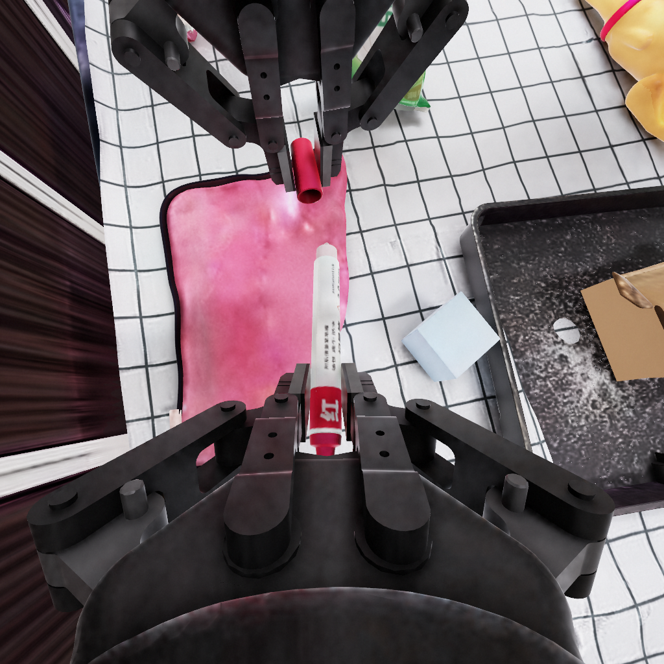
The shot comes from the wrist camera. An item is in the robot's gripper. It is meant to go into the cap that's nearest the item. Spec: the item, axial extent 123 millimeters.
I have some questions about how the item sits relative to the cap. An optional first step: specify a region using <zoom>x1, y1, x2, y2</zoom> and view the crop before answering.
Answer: <zoom>240, 170, 430, 360</zoom>
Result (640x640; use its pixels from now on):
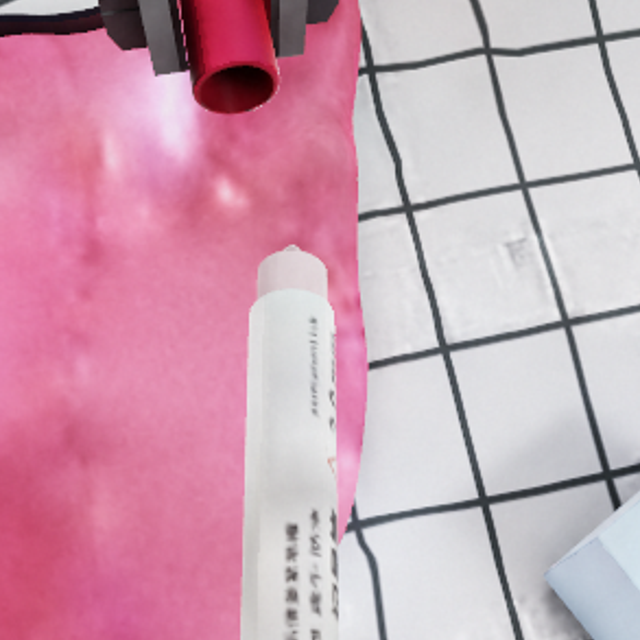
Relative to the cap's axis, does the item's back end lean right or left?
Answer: Left
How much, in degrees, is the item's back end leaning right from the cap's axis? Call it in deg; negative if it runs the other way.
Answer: -9
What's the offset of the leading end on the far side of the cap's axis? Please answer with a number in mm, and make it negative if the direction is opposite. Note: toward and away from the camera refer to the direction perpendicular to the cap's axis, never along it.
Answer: 5.3
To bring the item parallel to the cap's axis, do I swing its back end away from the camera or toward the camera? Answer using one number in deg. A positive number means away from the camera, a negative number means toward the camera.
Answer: 16
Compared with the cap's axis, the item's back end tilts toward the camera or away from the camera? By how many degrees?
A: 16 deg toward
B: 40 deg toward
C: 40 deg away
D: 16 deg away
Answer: A
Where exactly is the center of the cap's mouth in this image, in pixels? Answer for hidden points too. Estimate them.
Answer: [236, 89]
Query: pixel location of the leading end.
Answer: [292, 247]
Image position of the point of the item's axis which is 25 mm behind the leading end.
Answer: [291, 360]
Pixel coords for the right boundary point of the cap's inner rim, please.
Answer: [274, 82]
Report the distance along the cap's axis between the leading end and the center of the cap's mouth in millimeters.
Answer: 30.0 mm
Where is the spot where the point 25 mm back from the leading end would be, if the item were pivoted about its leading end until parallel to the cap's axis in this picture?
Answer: [316, 376]
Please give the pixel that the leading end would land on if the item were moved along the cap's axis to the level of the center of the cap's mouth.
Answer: [264, 101]
